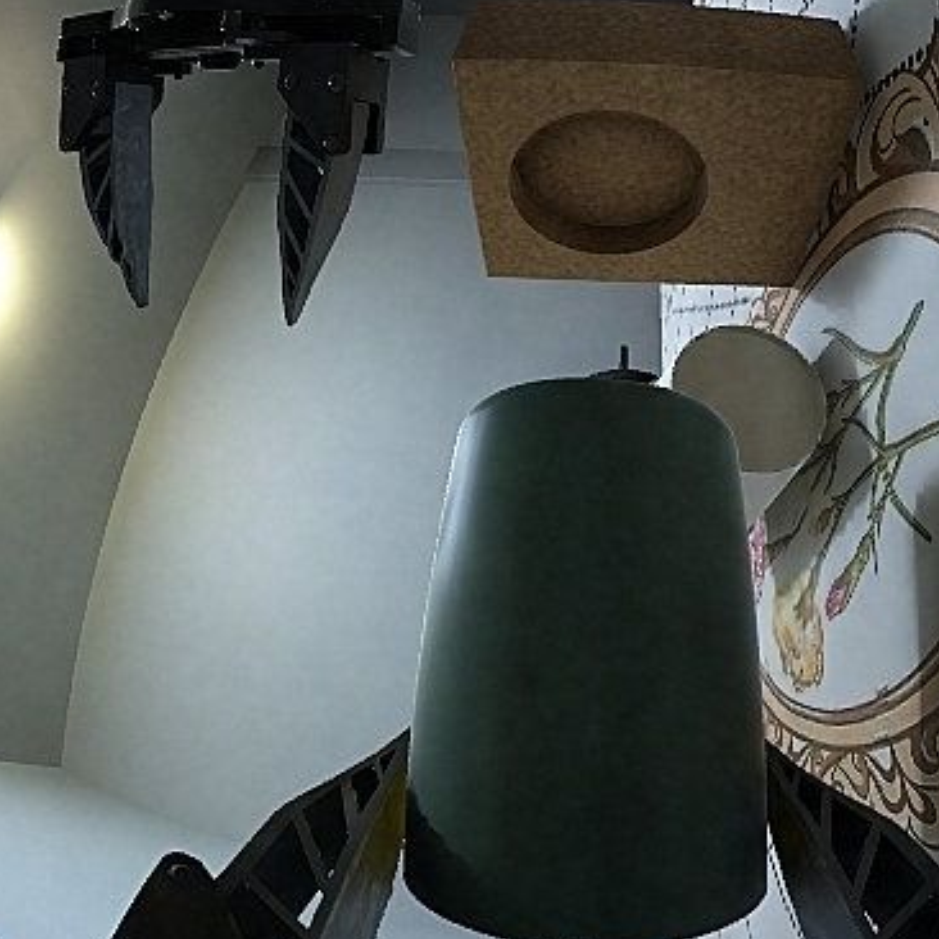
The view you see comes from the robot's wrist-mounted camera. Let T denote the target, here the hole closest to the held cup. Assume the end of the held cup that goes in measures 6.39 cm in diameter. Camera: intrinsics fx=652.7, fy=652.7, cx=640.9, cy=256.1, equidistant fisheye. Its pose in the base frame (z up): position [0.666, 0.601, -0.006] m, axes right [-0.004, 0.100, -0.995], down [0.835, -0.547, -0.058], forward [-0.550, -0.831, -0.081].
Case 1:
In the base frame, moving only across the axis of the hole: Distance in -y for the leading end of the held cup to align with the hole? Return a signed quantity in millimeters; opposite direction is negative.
9.7

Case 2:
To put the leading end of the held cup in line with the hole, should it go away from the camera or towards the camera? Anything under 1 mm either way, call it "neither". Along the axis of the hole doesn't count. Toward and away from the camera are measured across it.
Away

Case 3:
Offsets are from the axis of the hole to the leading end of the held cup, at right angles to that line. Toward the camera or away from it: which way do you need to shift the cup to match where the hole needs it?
Away

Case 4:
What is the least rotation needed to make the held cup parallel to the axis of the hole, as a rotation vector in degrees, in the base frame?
[0, 1, 5]

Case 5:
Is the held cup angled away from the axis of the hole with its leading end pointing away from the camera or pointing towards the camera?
Towards

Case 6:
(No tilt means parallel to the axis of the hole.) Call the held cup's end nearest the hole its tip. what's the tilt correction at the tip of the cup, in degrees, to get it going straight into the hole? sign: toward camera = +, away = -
-4.6°

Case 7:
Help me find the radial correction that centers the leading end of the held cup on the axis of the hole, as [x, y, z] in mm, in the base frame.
[1.1, -9.7, -0.8]

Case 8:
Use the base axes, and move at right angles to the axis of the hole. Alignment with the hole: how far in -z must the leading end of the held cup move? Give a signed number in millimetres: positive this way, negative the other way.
0.8

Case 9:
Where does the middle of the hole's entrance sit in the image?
(608, 190)

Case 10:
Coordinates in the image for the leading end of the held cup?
(598, 421)

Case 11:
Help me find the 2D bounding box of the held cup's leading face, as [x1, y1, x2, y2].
[480, 371, 717, 457]

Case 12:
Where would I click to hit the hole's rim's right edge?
(707, 194)

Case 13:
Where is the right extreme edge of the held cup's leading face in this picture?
(716, 424)

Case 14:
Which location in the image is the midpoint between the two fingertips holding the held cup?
(586, 761)

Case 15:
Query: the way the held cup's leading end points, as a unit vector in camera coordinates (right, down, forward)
[0.01, -0.81, 0.58]

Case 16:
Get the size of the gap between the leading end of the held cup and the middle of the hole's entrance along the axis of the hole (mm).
86.1 mm

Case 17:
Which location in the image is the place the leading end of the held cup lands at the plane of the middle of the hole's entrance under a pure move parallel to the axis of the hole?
(607, 167)

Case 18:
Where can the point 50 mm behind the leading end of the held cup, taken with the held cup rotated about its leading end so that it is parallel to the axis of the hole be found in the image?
(593, 637)
